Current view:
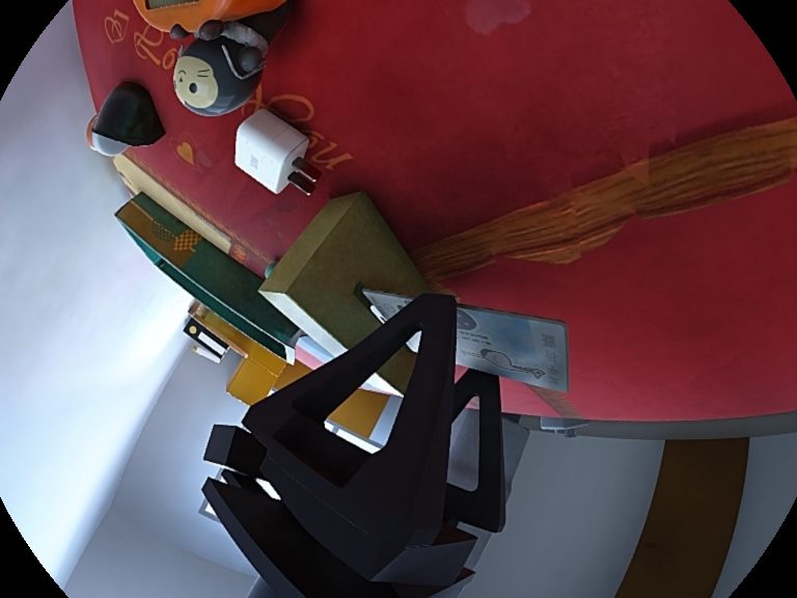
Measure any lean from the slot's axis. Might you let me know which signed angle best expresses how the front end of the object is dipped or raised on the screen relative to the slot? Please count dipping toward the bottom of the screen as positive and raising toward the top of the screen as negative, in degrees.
-4°
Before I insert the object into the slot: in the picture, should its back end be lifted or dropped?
Lifted
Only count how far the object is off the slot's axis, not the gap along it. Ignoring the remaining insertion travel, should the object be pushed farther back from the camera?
Yes.
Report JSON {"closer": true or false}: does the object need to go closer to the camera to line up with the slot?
{"closer": false}
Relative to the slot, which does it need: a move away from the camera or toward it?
away
